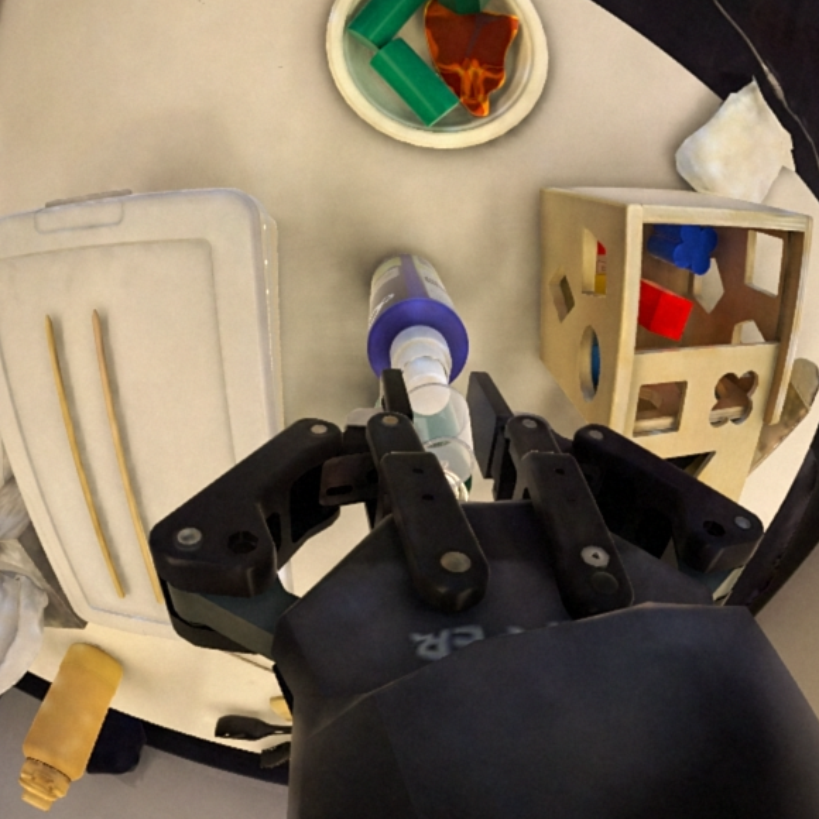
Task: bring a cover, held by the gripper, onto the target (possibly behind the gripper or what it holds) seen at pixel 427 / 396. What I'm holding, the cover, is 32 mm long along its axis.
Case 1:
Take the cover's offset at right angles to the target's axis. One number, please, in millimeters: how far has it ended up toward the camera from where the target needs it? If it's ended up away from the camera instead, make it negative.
+2.9 mm

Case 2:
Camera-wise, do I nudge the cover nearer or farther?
farther
